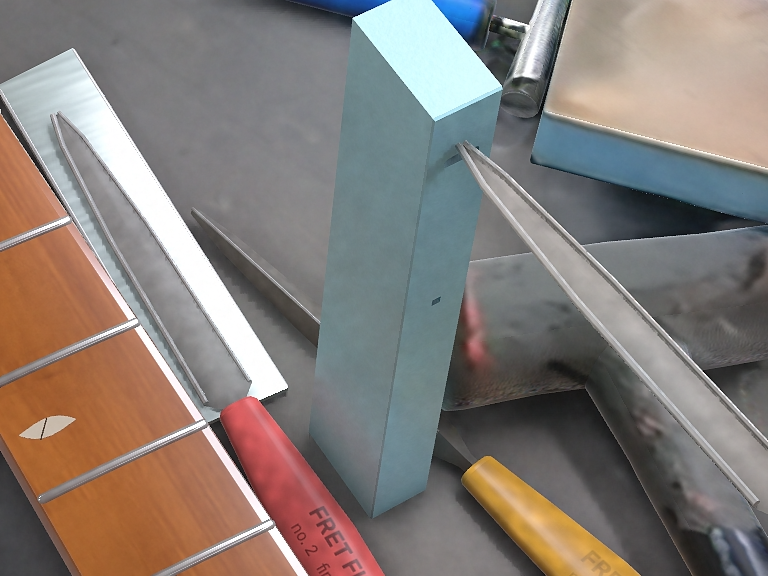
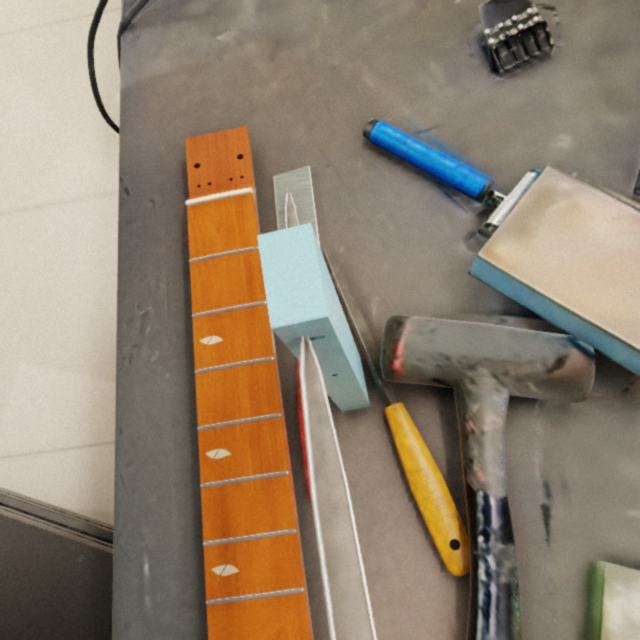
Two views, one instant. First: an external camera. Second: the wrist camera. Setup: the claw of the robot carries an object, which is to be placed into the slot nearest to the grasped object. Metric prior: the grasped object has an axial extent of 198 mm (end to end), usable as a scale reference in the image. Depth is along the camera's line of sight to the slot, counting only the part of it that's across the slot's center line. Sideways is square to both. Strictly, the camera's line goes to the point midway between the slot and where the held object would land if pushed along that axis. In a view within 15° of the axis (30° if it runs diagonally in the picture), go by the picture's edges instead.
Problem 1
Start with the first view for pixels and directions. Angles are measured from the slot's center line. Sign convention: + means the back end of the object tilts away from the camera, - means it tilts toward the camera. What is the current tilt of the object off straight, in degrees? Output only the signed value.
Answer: -5
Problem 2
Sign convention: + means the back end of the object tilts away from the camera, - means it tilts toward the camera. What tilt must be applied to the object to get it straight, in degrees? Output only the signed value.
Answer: +5
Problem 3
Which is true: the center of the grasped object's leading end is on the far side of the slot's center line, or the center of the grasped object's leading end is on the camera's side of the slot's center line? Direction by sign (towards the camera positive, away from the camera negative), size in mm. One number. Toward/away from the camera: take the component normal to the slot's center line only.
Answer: 5.3
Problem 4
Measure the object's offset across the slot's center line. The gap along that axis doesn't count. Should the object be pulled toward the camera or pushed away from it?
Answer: pushed
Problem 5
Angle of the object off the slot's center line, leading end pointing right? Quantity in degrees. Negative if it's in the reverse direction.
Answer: -3
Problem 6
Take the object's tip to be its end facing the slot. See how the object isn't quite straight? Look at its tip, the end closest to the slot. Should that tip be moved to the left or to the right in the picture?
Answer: Right
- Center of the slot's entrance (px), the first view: (461, 155)
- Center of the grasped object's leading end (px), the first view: (460, 143)
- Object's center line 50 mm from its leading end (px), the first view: (617, 314)
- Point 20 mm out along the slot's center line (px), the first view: (519, 228)
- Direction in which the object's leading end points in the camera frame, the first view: [-0.56, -0.66, 0.51]
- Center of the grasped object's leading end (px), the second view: (304, 336)
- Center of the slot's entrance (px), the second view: (311, 338)
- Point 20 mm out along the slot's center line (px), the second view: (322, 404)
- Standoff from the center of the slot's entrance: 0.5 mm
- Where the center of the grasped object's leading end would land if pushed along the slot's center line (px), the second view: (304, 334)
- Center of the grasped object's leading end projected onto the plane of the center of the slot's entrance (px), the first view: (459, 142)
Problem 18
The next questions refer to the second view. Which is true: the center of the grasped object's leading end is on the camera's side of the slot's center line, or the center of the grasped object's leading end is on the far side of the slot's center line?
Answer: Camera's side
